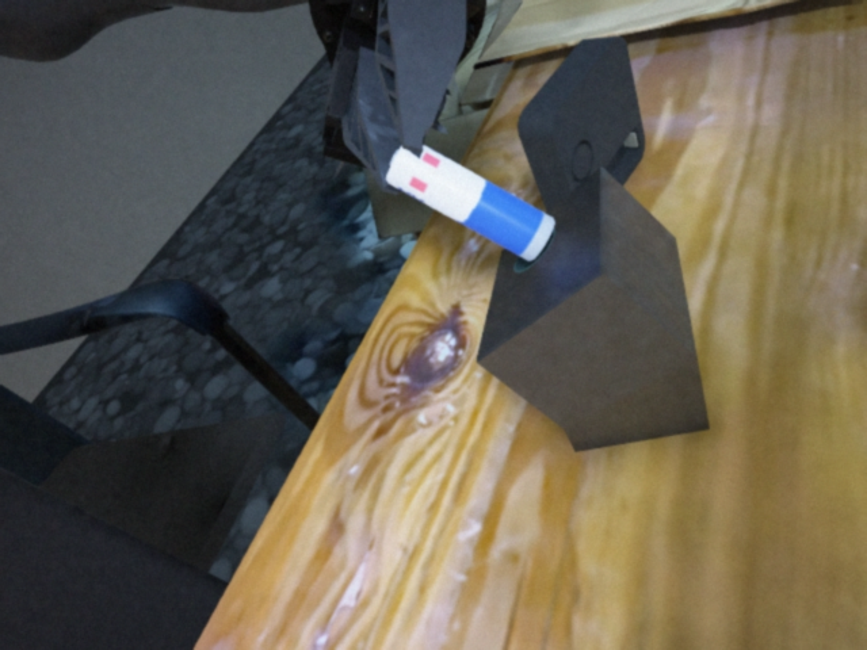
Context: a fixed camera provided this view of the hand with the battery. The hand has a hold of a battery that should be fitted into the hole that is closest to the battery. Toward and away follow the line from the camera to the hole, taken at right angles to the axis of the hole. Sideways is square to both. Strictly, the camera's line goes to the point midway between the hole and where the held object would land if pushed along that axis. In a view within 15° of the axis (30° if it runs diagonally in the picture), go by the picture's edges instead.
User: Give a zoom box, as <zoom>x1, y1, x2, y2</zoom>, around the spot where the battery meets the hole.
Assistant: <zoom>350, 20, 650, 320</zoom>
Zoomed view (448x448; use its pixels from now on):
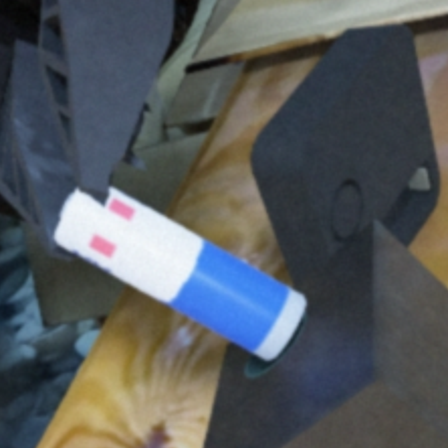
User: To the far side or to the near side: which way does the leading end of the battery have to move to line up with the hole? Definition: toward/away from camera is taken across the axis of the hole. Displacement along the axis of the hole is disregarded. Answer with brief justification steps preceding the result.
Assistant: Leading end at (288, 330), hole at (275, 343)
Gap along the axis ≈ 2.2 mm
Pushed straight in, it lands at (296, 337)
Its miss has a component of 11.8 px to the near side
Scale that way ≈ 1.67 px/mm
Offset = 11.8 / 1.67 = 7.1 mm
=> Far side
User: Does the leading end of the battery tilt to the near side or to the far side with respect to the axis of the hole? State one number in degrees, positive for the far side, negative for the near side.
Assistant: -9
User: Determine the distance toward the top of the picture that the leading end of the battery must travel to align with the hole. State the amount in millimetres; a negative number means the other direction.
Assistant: -3.7
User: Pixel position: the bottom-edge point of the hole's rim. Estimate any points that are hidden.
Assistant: (248, 372)
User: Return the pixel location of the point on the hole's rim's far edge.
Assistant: (266, 335)
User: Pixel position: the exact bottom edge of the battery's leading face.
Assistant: (269, 362)
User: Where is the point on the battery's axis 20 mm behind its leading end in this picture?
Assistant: (200, 281)
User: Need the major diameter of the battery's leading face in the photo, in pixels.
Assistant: 75
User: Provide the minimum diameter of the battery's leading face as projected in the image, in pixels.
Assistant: 14
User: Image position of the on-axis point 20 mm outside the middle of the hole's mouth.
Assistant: (204, 281)
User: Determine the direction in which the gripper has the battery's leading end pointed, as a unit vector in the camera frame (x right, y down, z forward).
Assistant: [0.88, 0.47, 0.09]
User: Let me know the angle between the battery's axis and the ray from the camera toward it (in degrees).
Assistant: 79
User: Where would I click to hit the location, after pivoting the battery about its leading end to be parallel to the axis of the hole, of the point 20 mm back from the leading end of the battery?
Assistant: (214, 264)
